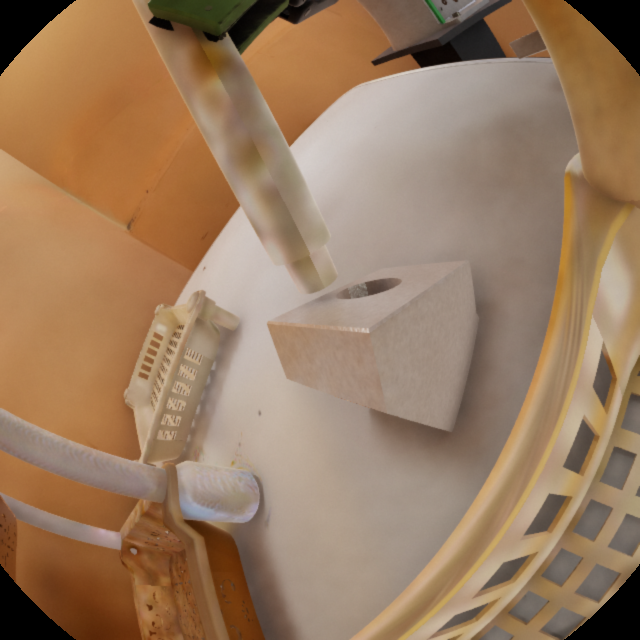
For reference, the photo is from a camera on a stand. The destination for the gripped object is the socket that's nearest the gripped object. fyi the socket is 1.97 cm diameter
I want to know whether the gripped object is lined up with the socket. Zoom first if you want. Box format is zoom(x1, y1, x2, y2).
zoom(200, 110, 470, 380)
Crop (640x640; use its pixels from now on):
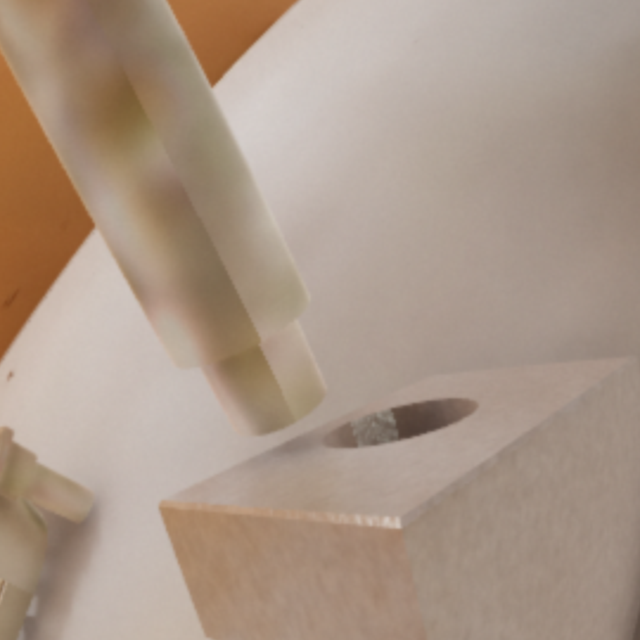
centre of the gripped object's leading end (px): (280, 407)
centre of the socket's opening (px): (399, 421)
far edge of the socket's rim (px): (389, 408)
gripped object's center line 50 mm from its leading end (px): (100, 56)
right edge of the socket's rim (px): (476, 401)
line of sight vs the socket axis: 78°
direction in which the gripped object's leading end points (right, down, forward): [0.41, 0.77, 0.50]
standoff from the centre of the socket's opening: 4.6 mm
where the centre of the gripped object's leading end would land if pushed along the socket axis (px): (289, 440)
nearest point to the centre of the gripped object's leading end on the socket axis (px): (390, 385)

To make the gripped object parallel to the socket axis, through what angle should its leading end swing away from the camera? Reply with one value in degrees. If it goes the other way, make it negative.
-16

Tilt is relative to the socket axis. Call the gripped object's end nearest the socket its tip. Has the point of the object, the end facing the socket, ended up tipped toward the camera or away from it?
Away from it

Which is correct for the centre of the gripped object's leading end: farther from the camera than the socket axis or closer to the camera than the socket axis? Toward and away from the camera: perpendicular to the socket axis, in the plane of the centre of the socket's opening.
farther

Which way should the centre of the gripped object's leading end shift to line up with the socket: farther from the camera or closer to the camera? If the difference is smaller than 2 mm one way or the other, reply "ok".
closer

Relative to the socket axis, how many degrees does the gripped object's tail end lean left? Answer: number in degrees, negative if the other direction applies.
8

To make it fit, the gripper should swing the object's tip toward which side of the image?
Left
